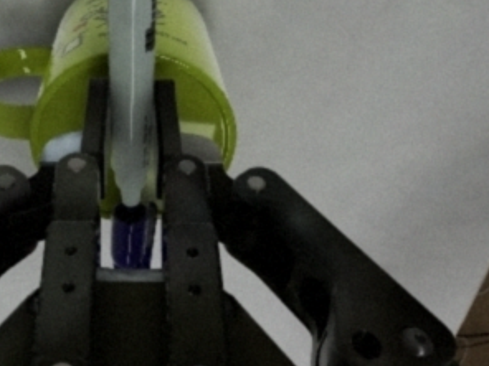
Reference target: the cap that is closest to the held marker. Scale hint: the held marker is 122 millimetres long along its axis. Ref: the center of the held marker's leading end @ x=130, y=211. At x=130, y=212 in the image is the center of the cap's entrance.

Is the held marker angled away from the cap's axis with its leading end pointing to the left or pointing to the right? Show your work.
Leading end at x=130, y=211
50 mm back along its center line: x=131, y=121
If it were straight, that would be at x=138, y=106
The difference has a component of 6.1 px to the left
At about 2.78 px/mm, that's 6.1 / 2.78 = 2.2 mm
Its rear end leans asin(2.2 / 50) = 3° that way, so its leading end points to the right
=> Right
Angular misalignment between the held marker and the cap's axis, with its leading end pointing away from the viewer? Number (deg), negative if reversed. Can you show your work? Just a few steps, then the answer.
Leading end at x=130, y=211
50 mm back along its center line: x=131, y=121
If it were straight, that would be at x=138, y=106
The difference has a component of 12.7 px toward the viewer
At about 1.42 px/mm, that's 12.7 / 1.42 = 8.9 mm
Its rear end leans asin(8.9 / 50) = 10° that way, so its leading end points away from the viewer
=> +10
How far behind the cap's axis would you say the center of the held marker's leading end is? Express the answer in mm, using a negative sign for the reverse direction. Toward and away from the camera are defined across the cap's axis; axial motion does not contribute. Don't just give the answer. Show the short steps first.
Leading end at x=130, y=211, cap at x=130, y=212
Gap along the axis ≈ 1.7 mm
Pushed straight in, it lands at x=130, y=214
Its miss has a component of 2.5 px toward the viewer
Scale that way ≈ 1.64 px/mm
Offset = 2.5 / 1.64 = 1.5 mm
=> -1.5
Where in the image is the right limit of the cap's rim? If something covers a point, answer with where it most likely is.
x=146, y=213
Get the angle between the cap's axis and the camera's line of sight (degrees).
49
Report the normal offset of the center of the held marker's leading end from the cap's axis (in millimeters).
1.6
